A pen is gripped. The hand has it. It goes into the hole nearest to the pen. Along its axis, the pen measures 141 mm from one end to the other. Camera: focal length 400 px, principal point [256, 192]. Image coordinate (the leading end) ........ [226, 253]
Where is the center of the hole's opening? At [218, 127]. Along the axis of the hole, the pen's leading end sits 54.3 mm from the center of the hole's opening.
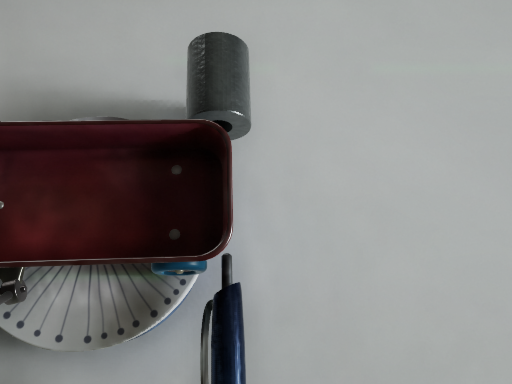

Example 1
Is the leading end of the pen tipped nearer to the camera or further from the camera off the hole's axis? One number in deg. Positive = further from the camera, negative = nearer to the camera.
8
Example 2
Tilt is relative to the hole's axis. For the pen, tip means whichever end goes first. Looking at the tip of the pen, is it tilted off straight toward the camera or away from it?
Away
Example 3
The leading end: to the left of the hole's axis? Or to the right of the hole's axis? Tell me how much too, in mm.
right, 3 mm
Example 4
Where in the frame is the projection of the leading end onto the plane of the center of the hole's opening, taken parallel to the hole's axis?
[225, 127]
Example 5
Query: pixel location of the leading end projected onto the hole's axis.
[219, 253]
